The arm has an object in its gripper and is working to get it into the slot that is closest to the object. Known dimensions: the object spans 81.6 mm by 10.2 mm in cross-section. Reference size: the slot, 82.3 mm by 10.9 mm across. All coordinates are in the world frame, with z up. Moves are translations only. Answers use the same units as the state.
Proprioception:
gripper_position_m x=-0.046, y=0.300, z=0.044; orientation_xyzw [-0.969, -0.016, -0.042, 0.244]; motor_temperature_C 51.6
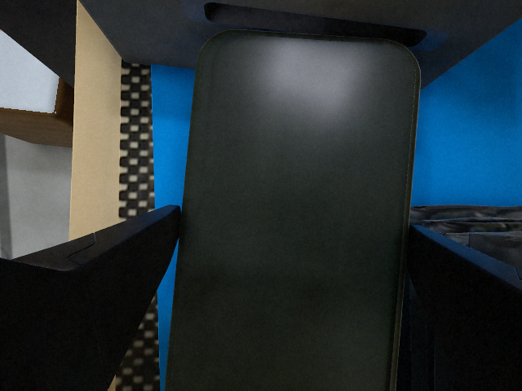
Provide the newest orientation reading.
[-0.969, -0.016, -0.042, 0.244]

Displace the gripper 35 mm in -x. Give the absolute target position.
x=-0.081, y=0.300, z=0.044
